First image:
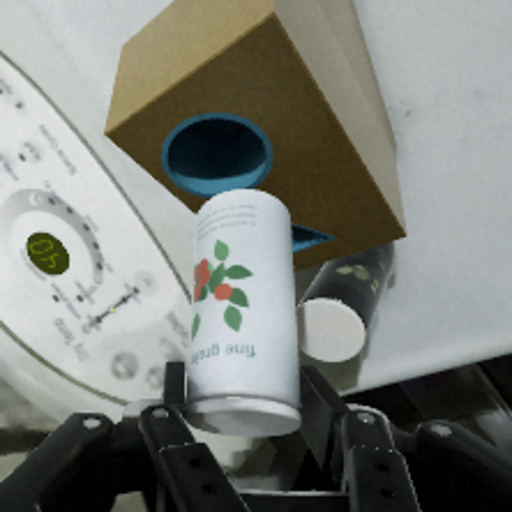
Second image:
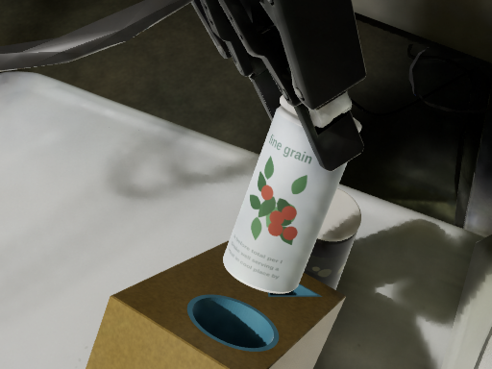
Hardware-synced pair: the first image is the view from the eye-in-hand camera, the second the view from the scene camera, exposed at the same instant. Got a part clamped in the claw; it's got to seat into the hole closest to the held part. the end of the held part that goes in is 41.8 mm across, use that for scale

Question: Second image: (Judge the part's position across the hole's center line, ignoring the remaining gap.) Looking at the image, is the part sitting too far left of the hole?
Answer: No
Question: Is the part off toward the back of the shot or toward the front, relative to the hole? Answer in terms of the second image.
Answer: Toward the back
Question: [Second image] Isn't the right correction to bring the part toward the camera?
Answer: Yes
